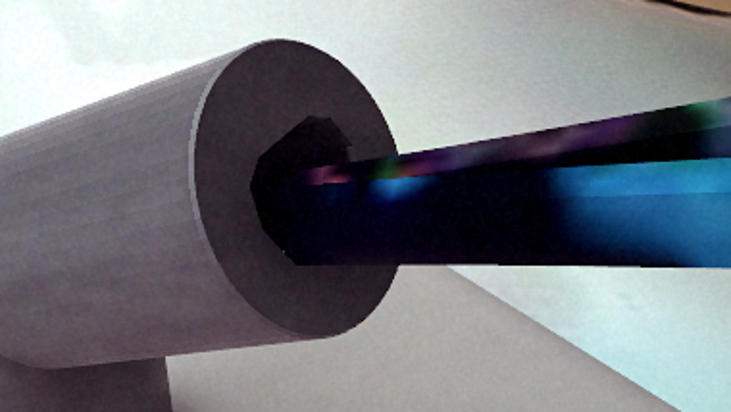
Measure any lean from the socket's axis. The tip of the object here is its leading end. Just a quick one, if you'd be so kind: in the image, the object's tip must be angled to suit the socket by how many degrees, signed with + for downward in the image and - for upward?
+5°
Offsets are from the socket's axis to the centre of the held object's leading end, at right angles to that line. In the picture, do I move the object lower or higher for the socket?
Move it higher in the picture.
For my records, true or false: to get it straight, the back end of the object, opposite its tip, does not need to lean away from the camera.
True
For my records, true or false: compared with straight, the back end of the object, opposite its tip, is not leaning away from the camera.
False
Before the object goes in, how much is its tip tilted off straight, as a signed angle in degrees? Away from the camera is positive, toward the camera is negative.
-3°
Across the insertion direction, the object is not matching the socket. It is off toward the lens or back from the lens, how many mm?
Toward the lens, 4.1 mm.
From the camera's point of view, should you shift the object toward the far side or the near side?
The far side
